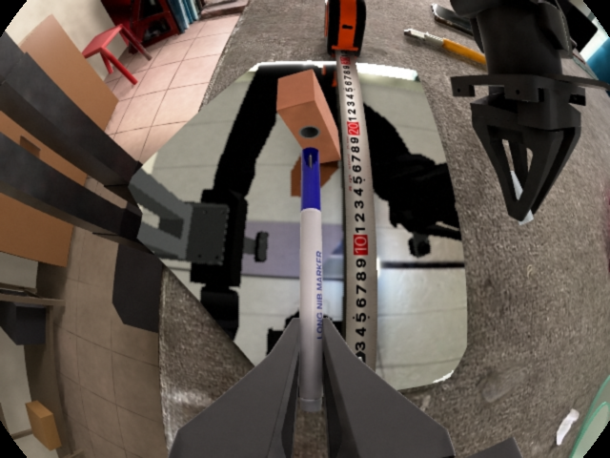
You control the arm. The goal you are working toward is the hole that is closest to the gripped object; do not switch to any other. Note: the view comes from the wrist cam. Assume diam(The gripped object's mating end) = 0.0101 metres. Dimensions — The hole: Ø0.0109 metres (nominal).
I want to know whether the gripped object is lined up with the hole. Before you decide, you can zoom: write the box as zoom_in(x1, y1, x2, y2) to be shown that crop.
zoom_in(250, 100, 390, 240)
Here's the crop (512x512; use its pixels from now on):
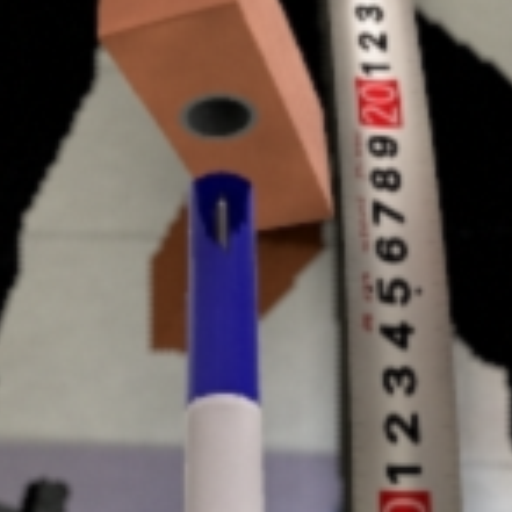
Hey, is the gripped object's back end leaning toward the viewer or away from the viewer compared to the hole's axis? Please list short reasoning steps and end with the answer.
Leading end at [221, 190]
50 mm back along its center line: [223, 490]
If it were straight, that would be at [232, 501]
The difference has a component of 9.4 px toward the viewer
At about 1.69 px/mm, that's 9.4 / 1.69 = 5.6 mm
Its back end leans asin(5.6 / 50) = 6° that way, so its leading end points away from the viewer
Answer: toward
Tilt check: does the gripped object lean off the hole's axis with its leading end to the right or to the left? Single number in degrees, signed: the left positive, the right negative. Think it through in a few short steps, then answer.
Leading end at [221, 190]
50 mm back along its center line: [223, 490]
If it were straight, that would be at [232, 501]
The difference has a component of 8.4 px to the left
At about 7.39 px/mm, that's 8.4 / 7.39 = 1.1 mm
Its back end leans asin(1.1 / 50) = 1° that way, so its leading end points to the right
Answer: -1
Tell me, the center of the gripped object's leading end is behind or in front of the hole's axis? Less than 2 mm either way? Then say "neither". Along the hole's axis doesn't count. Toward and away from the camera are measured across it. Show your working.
Leading end at [221, 190], hole at [218, 117]
Gap along the axis ≈ 17.6 mm
Pushed straight in, it lands at [217, 103]
Its miss has a component of 13.8 px toward the viewer
Scale that way ≈ 3.53 px/mm
Offset = 13.8 / 3.53 = 3.9 mm
Answer: in front
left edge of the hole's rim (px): [186, 119]
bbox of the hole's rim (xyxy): [186, 98, 250, 136]
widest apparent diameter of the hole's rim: 64 px
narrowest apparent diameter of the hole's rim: 38 px
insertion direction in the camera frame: [-0.02, -0.97, 0.26]
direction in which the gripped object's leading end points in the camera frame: [0.00, -0.93, 0.36]
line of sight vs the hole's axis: 53°
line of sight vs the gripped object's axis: 51°
